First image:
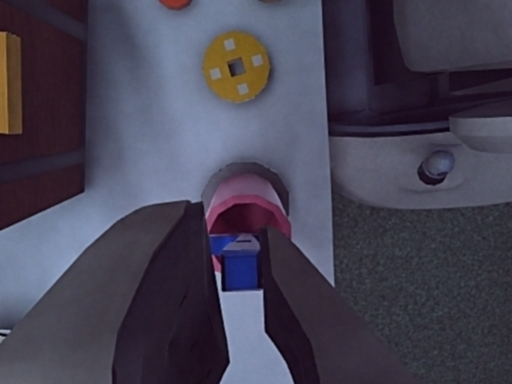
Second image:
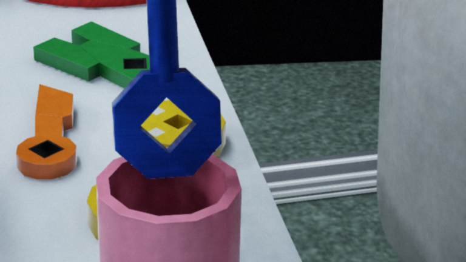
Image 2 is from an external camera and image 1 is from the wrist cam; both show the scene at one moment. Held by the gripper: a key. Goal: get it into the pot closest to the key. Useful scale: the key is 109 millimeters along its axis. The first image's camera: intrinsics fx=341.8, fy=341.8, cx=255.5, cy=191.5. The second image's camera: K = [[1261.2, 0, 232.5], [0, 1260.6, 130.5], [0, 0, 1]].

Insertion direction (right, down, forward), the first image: [-0.04, -0.21, 0.98]
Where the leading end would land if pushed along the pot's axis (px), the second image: (169, 182)
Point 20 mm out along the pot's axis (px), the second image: (168, 129)
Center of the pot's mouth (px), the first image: (246, 238)
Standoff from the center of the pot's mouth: 3.1 mm
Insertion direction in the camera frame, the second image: [-0.02, 0.87, 0.50]
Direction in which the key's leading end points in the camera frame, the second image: [0.03, 0.98, 0.22]
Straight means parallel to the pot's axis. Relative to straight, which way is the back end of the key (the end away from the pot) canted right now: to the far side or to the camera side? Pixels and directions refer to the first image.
Camera side
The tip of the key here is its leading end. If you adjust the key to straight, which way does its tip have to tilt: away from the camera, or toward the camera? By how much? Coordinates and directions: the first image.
Toward the camera, 17 degrees
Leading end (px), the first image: (247, 240)
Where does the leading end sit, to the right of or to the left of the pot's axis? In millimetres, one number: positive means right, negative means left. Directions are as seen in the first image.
0.1
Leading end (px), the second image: (169, 174)
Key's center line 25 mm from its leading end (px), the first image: (246, 244)
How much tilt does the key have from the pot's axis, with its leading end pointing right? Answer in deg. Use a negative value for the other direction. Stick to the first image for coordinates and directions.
1
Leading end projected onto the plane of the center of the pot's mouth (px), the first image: (246, 238)
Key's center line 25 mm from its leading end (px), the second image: (165, 98)
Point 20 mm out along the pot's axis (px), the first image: (247, 254)
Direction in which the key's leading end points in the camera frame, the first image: [-0.02, 0.09, 1.00]
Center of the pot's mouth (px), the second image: (168, 183)
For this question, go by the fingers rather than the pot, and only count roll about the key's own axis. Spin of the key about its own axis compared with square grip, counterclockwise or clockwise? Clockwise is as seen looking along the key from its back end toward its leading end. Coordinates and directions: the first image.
Clockwise
